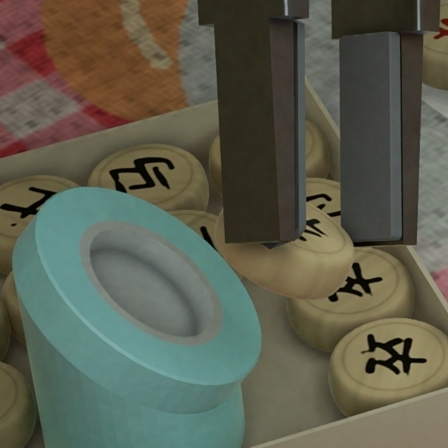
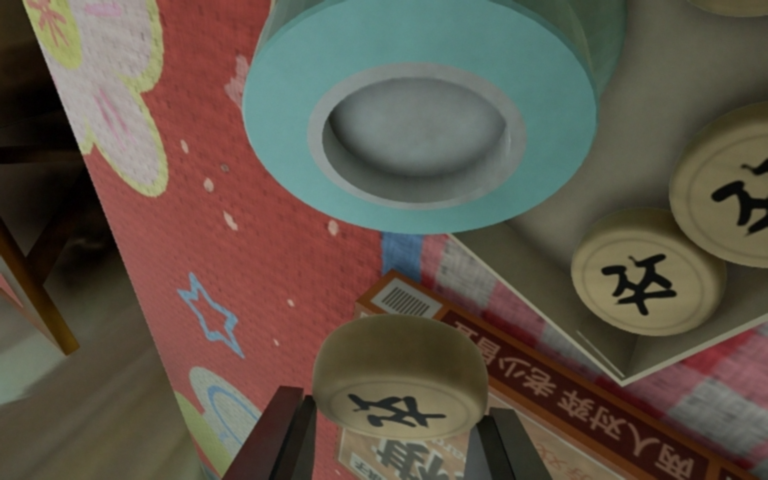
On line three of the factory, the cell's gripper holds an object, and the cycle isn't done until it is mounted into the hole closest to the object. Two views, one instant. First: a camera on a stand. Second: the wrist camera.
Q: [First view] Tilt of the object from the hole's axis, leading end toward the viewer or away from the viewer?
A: toward
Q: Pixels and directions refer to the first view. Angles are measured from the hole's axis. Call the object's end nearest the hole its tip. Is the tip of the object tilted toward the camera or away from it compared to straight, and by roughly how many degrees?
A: Toward the camera, 6°
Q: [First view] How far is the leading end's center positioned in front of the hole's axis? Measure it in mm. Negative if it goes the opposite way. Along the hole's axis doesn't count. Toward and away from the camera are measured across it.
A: 10.8
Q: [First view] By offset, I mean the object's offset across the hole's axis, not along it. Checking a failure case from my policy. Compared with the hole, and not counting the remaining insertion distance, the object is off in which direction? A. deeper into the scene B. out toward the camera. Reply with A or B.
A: B
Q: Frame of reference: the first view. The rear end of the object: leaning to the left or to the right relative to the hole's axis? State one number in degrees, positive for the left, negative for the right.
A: 11
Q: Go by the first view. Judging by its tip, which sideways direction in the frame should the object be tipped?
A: Left
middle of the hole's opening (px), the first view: (151, 282)
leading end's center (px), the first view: (272, 266)
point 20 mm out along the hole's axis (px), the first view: (203, 217)
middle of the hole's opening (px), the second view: (414, 151)
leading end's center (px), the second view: (401, 351)
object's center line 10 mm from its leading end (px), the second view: (397, 407)
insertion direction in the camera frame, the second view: [0.08, -0.87, 0.49]
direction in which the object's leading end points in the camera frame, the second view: [0.09, -0.74, 0.67]
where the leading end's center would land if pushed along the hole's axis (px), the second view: (409, 217)
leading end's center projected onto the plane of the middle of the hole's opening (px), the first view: (199, 355)
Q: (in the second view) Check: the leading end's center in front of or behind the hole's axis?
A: behind
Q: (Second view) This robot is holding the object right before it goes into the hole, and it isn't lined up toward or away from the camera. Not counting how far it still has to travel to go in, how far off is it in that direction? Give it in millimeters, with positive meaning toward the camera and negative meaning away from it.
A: -20.4 mm
